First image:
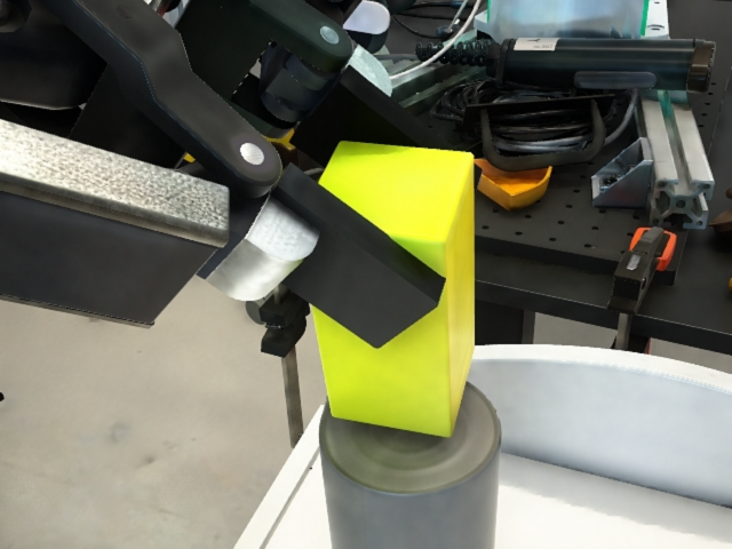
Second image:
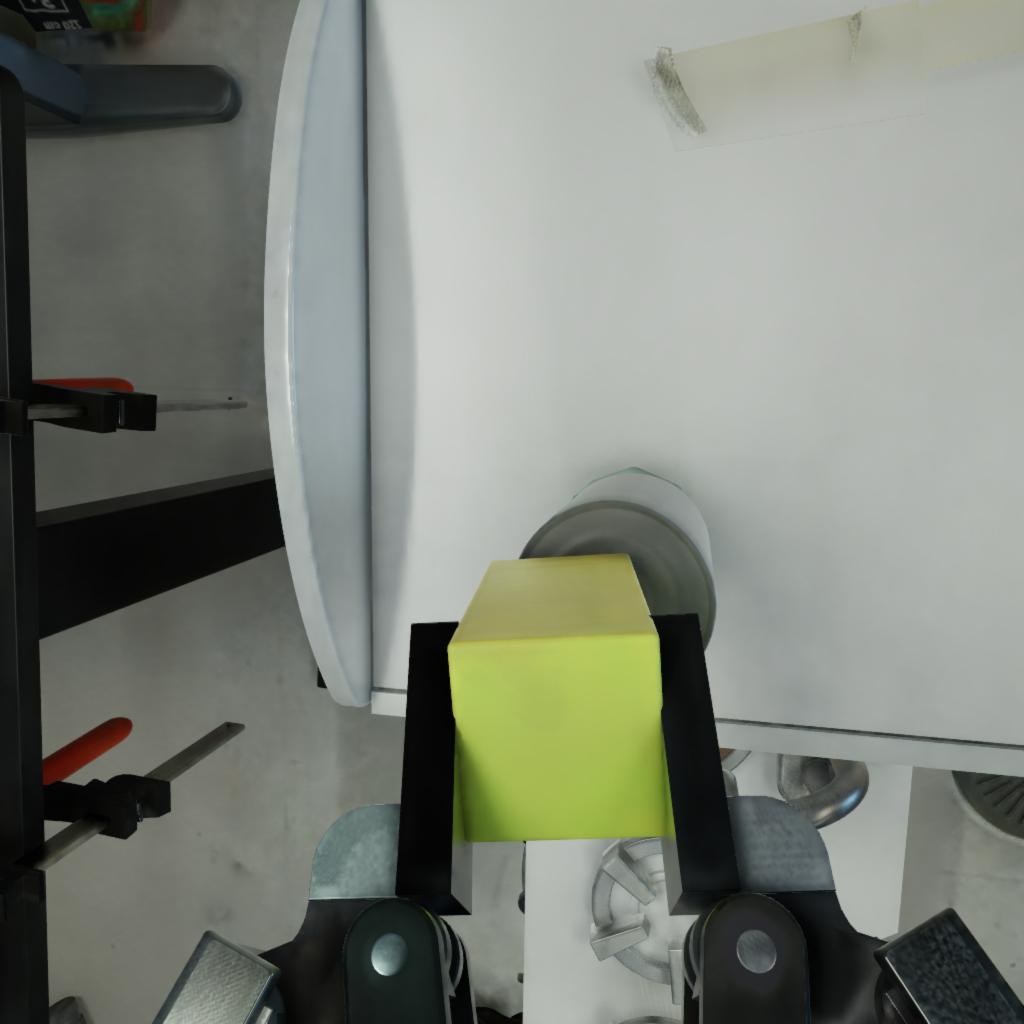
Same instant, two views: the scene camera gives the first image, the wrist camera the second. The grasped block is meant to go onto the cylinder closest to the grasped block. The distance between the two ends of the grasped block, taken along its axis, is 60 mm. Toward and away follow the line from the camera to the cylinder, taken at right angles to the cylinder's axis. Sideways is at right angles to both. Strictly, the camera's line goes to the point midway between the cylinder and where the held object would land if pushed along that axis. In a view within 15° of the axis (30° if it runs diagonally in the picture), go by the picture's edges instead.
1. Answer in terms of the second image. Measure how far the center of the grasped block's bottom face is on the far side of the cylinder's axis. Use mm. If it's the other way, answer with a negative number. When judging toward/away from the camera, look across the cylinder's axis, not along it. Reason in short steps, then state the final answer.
The second image: leading end at (563, 624), cylinder at (609, 605)
The first image: leading end at (405, 382), cylinder at (406, 424)
Let g be the gap along the axis, d the offset away from the second image's camera, and s the offset to the right in the second image
s ≈ -6.9 mm
In the second image it looks 7.3 mm out along the axis: 0.27 g + 0.96 d + 0.07 s = 7.3
In the first image it looks 10.2 mm out along the axis: 0.71 g + 0.49 d - 0.51 s = 10.2
Solving: g = 4.7 mm, d = 6.8 mm
Final answer: 6.8

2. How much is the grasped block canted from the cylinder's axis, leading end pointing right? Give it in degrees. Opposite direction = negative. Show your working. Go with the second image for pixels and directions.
Leading end at (563, 624)
50 mm back along its center line: (559, 714)
If it were straight, that would be at (512, 715)
The difference has a component of 42.1 px right
At about 6.7 px/mm, that's 42.1 / 6.7 = 6.3 mm
Its back end leans asin(6.3 / 50) = 7° that way, so its leading end points left
Final answer: -7

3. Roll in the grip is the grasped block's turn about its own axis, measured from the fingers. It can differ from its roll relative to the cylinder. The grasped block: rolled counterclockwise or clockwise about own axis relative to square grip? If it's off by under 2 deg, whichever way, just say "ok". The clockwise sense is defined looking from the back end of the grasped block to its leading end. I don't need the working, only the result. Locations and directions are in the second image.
ok

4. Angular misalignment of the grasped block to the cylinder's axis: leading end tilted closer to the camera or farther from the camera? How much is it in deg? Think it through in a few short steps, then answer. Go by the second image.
If it were straight, the grasped block would be seen about 18° from end-on
It's seen about 15° from end-on
Its back end leans 18 - 15 = 3° closer to the camera, so its leading end points farther from the camera
Final answer: 3 deg farther

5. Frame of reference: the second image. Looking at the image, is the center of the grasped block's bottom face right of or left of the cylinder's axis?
Left

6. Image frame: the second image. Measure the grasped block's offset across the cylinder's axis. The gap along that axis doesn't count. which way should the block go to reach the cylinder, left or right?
right

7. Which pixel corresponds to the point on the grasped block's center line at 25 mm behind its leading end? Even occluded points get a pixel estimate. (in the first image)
(398, 310)

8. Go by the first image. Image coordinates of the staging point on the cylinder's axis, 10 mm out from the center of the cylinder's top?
(405, 393)

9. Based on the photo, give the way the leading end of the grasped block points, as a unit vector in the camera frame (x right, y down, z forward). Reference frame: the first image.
[0.09, 0.73, 0.68]

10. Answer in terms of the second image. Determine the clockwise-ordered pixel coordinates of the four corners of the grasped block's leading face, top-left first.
(489, 560), (628, 551), (636, 689), (499, 695)

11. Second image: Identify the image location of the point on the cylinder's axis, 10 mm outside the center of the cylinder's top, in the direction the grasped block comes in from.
(604, 618)

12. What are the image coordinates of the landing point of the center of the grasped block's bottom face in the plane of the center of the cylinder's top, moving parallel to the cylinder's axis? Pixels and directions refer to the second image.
(566, 618)

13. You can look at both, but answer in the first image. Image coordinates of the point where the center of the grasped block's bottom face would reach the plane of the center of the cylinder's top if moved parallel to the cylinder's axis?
(405, 396)

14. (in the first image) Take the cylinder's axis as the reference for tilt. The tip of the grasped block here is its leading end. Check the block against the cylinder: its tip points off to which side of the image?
Right

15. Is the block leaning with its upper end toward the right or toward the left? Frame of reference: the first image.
Its upper end is leaning toward the left.
